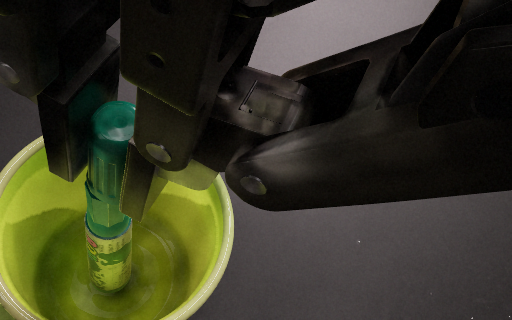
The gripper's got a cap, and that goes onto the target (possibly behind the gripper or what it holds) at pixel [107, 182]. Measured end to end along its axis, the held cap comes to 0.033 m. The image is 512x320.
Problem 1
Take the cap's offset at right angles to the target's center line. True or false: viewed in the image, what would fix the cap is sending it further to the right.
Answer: False

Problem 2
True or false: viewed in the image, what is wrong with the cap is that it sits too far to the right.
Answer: True
